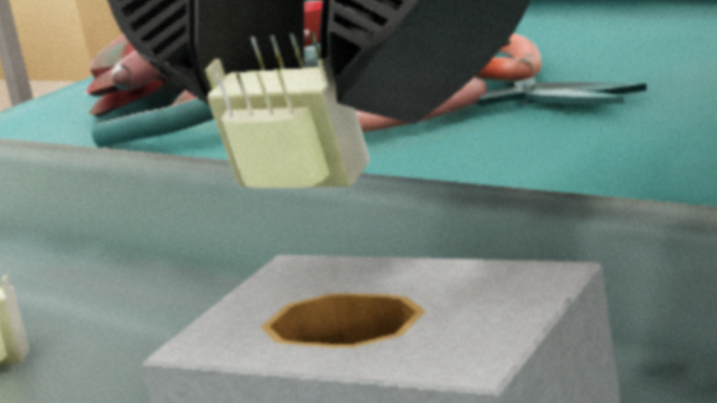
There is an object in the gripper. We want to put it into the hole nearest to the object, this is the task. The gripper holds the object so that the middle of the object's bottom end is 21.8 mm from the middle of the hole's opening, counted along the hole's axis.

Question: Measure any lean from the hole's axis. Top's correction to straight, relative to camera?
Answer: 10.7° away from the camera.
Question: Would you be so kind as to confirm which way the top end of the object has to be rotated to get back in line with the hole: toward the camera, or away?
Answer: Away
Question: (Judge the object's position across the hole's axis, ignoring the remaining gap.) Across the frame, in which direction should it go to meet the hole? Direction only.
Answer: right
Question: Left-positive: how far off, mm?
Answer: 1 mm
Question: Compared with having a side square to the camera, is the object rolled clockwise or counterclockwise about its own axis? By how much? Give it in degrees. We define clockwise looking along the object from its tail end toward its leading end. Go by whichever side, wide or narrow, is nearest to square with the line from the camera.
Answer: 34.3° clockwise
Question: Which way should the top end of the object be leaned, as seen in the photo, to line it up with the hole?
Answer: Right
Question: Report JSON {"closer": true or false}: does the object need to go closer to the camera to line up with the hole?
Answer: {"closer": false}
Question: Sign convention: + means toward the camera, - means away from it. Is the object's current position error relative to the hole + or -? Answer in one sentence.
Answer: The error is +.
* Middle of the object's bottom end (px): [303, 175]
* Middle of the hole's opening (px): [341, 319]
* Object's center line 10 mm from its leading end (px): [283, 111]
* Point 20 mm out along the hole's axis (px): [315, 183]
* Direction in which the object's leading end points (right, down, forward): [0.32, 0.85, 0.42]
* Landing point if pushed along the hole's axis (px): [333, 323]
